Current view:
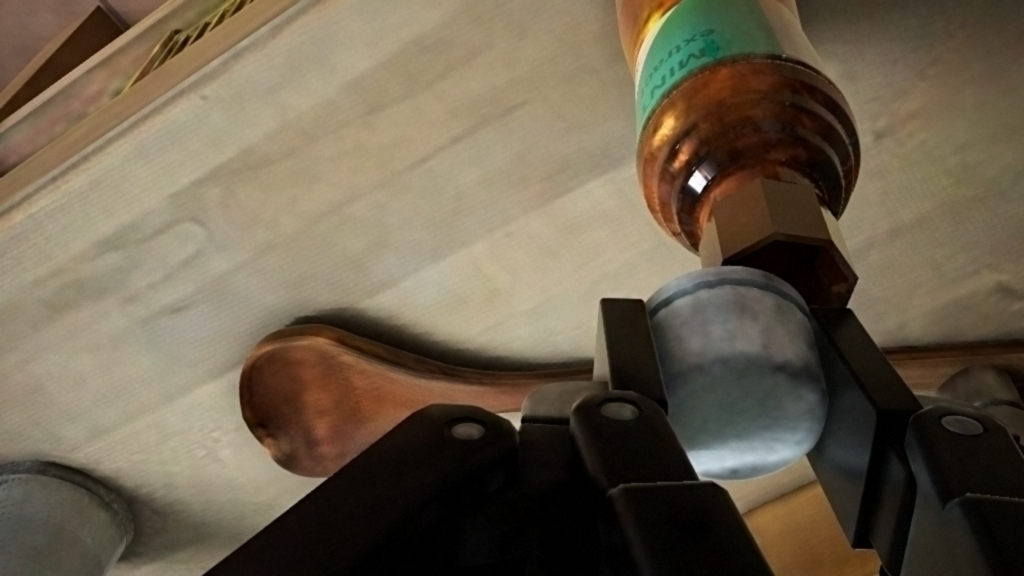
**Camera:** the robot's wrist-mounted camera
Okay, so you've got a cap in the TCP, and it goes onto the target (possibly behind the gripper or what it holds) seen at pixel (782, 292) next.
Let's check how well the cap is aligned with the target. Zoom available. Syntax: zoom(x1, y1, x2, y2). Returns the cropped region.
zoom(500, 60, 910, 470)
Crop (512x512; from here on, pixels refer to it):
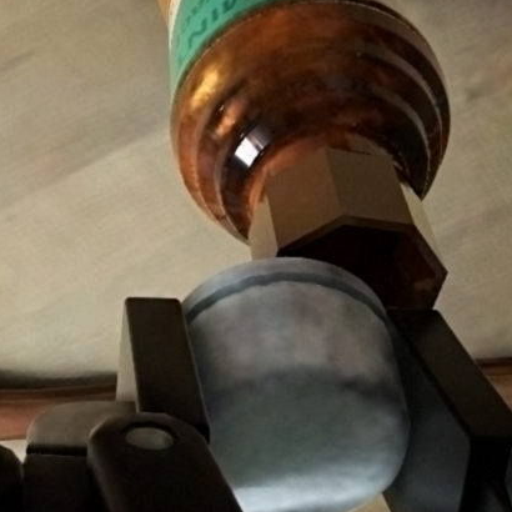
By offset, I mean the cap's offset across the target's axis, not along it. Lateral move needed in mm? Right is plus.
11.4 mm
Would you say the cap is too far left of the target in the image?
Yes
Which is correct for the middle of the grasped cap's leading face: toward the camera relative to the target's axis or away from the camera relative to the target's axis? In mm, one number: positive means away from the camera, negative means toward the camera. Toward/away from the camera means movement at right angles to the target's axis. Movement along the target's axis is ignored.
+2.3
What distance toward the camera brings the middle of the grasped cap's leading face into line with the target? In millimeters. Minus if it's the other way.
+2.3
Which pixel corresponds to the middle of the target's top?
x=352, y=289
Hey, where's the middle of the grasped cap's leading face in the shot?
x=274, y=344
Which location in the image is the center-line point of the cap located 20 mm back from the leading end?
x=295, y=454
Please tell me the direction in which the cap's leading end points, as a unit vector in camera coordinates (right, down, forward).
[0.04, -0.62, 0.78]
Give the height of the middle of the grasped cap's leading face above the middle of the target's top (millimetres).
5.0 mm
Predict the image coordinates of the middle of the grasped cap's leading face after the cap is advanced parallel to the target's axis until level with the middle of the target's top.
x=270, y=320
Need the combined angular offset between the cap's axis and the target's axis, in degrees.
1°
